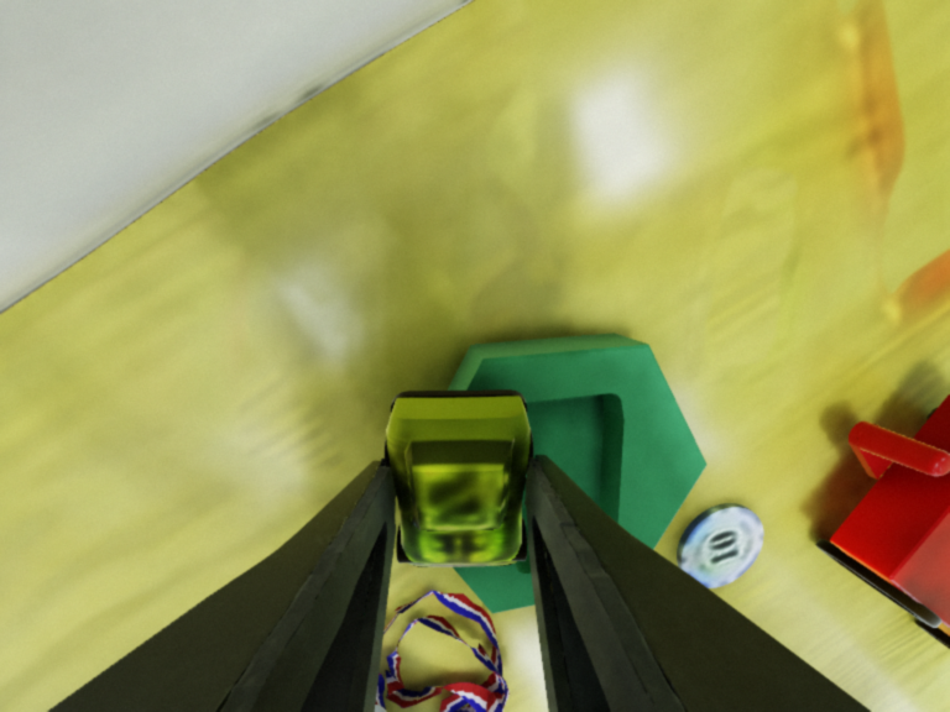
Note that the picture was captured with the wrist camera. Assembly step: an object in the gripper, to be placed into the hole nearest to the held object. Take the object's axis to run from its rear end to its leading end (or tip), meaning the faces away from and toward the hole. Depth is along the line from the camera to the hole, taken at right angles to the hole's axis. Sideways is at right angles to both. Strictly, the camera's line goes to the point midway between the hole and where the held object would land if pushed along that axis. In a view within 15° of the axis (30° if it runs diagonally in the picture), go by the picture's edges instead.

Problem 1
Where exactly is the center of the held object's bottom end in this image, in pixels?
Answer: (461, 481)
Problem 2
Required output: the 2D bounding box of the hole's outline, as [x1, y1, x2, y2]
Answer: [508, 391, 625, 576]
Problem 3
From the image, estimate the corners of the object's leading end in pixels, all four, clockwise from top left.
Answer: (387, 388), (530, 386), (520, 554), (406, 556)
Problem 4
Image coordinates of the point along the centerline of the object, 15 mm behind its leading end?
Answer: (460, 525)
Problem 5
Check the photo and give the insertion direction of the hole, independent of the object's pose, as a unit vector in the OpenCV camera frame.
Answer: [-0.19, -0.23, 0.95]
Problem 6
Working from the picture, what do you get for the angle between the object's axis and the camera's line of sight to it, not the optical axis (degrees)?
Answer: 42
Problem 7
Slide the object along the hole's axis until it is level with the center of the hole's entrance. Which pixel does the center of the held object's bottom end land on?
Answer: (457, 466)
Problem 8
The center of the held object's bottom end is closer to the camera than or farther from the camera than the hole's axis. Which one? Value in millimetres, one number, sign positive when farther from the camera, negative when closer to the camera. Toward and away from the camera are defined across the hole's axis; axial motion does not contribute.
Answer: -25
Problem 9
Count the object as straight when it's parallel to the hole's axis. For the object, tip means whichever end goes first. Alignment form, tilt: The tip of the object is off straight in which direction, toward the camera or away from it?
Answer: The tip is off straight by 5° toward the camera.
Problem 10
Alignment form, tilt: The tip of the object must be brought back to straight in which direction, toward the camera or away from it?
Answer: The tip must be brought back 5° away from the camera.
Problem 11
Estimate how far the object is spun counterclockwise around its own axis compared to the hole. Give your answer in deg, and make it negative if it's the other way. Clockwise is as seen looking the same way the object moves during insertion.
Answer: -1
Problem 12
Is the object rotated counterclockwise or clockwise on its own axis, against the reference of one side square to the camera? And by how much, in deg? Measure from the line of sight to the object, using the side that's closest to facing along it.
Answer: 2° counterclockwise
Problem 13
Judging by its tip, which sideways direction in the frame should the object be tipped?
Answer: Left
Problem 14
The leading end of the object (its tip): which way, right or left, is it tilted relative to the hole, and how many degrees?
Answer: Right, 13°
